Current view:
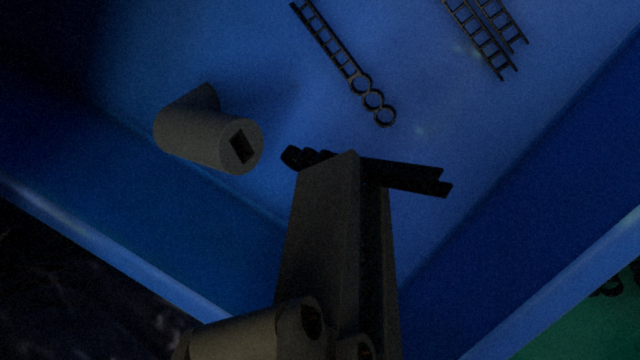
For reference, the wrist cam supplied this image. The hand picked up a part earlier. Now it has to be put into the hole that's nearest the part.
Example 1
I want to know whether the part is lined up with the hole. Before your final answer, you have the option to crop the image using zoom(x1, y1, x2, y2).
zoom(210, 70, 350, 210)
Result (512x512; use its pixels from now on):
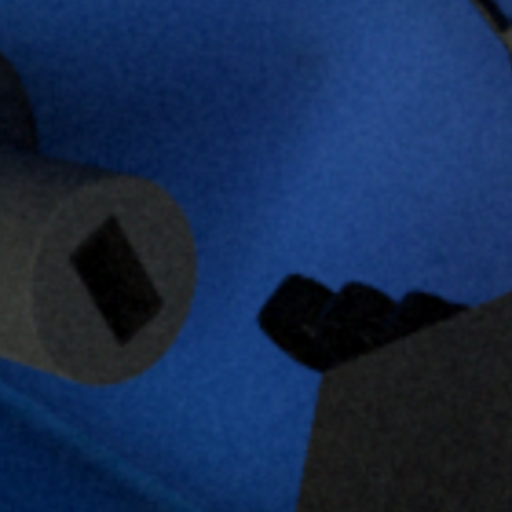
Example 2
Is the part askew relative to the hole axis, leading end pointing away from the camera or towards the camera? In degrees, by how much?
Away, 9°
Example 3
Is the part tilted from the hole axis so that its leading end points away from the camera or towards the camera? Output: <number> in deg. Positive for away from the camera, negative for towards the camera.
9
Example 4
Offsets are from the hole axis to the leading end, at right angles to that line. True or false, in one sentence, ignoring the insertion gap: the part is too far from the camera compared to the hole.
True, it is too far from the camera.
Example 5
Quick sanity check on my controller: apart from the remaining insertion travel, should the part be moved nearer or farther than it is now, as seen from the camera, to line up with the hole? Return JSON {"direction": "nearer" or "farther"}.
{"direction": "nearer"}
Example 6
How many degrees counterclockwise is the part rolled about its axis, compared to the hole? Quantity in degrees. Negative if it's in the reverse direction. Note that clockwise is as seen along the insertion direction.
9
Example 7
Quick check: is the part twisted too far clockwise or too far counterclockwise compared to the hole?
counterclockwise
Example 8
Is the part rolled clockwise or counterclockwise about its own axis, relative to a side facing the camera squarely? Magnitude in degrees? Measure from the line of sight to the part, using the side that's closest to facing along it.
Clockwise, 33°
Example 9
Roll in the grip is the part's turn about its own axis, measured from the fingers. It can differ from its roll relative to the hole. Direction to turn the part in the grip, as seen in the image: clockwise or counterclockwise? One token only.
counterclockwise
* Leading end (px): (281,319)
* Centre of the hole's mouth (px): (117,281)
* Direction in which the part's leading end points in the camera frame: [-0.65, -0.13, 0.75]
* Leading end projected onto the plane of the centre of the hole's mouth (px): (149,283)
